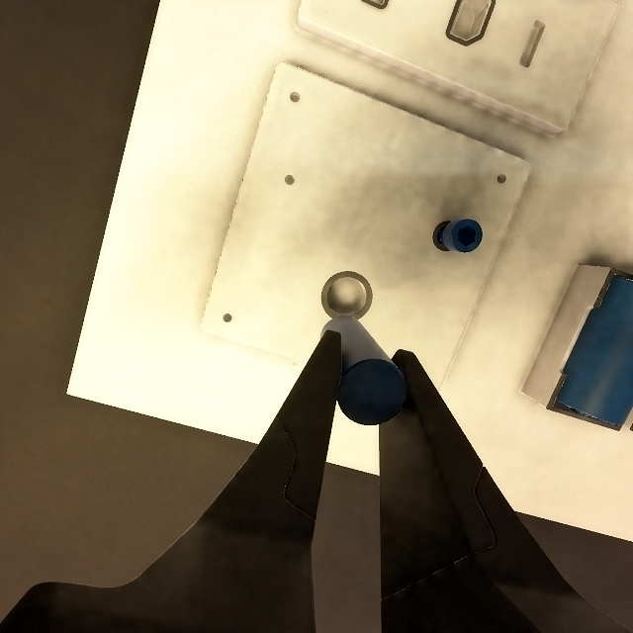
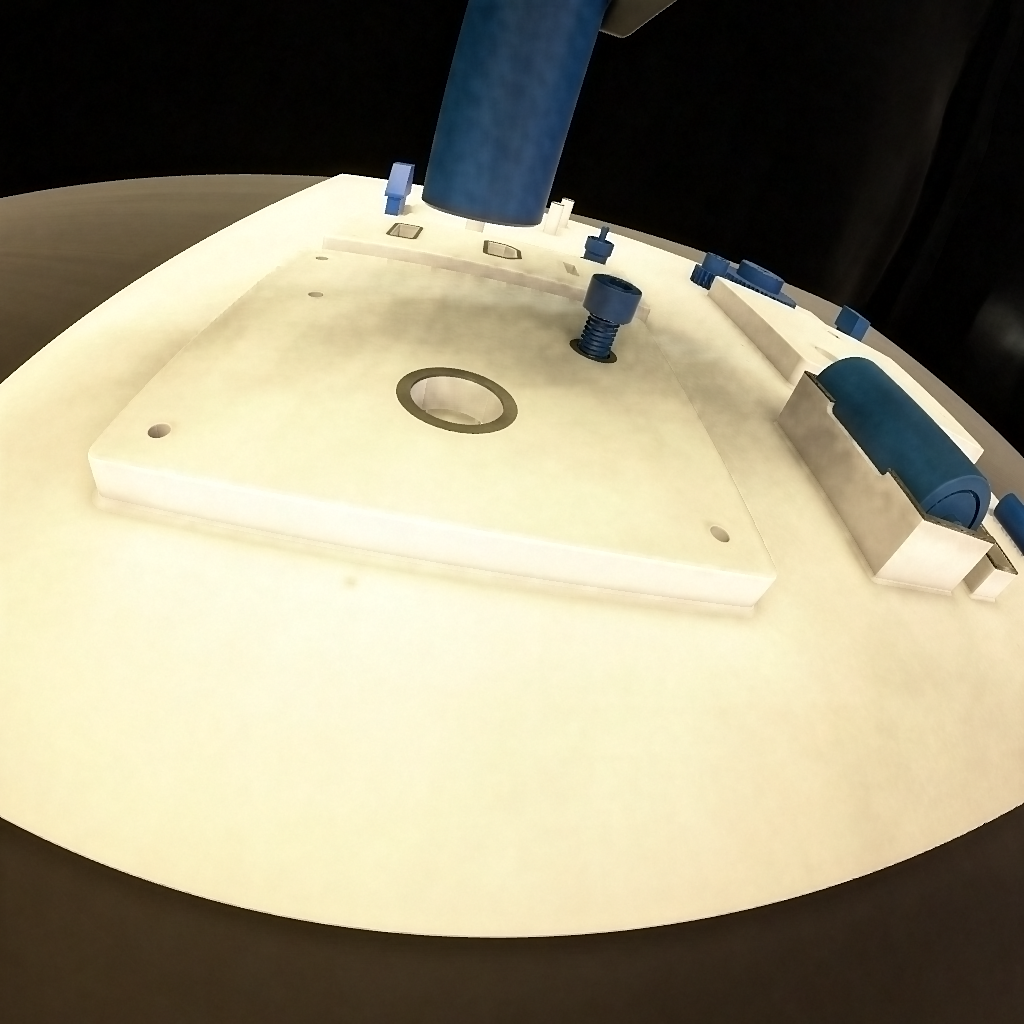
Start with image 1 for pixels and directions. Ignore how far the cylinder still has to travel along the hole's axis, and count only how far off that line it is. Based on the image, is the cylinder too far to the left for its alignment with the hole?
Yes
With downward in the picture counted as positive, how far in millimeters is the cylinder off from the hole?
+9 mm
